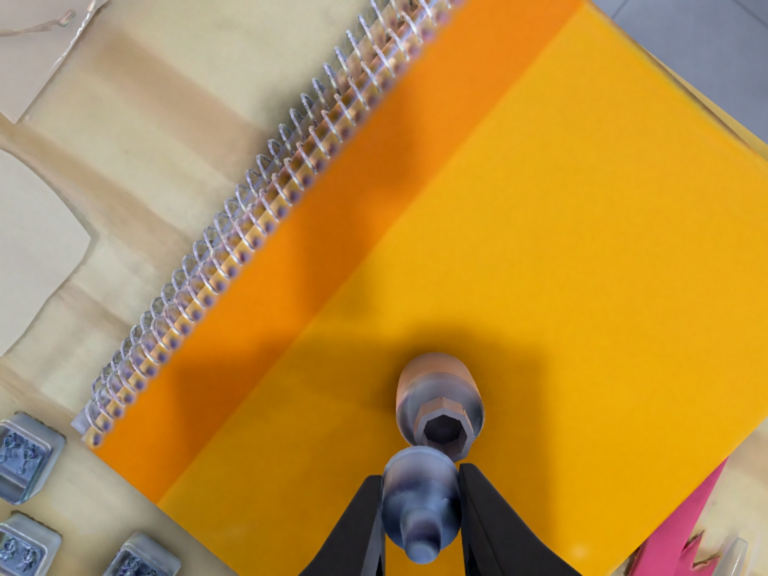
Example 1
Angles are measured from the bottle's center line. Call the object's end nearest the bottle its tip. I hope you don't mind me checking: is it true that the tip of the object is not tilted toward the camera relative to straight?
No
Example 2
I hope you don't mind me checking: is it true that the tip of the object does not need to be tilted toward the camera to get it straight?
Yes
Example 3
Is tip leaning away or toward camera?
toward
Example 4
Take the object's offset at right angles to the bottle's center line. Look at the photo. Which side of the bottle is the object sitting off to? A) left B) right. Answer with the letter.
A
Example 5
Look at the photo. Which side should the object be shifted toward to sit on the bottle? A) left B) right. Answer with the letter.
B
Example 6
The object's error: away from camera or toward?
Away from the camera.
